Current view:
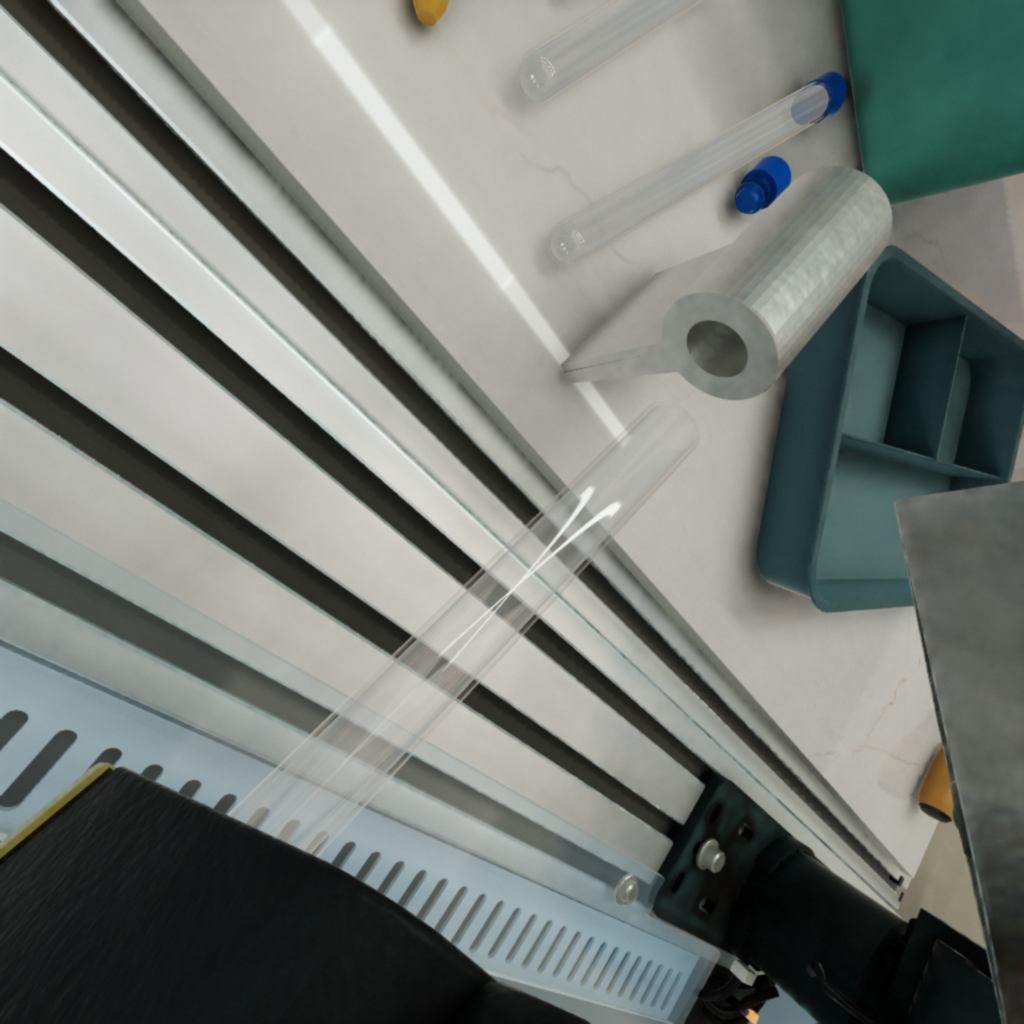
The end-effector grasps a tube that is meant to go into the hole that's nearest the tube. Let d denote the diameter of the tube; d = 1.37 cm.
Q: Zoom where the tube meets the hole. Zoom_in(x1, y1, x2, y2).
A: zoom_in(510, 180, 880, 550)
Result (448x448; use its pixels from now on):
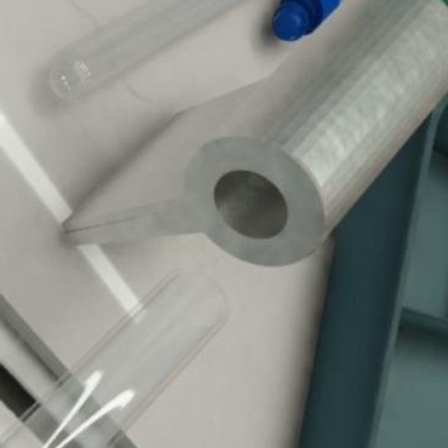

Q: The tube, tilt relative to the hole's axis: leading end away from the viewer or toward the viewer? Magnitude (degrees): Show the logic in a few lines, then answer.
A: If it were straight, the tube would be seen about 55° from end-on
It's seen about 48° from end-on
Its tail end leans 55 - 48 = 7° toward the viewer, so its leading end points away from the viewer
Answer: away, 7°

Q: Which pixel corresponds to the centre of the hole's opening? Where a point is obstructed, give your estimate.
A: (249, 205)

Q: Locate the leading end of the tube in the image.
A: (195, 299)

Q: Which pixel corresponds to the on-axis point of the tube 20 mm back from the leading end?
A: (130, 366)

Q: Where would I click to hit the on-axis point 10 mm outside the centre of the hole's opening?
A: (221, 236)

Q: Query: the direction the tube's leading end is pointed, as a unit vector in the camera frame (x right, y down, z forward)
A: [0.67, -0.62, 0.41]

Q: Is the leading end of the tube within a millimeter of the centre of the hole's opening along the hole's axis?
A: no

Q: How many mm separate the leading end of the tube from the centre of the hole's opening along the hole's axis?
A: 25.8 mm

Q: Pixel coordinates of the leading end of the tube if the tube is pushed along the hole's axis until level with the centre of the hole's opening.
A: (271, 213)
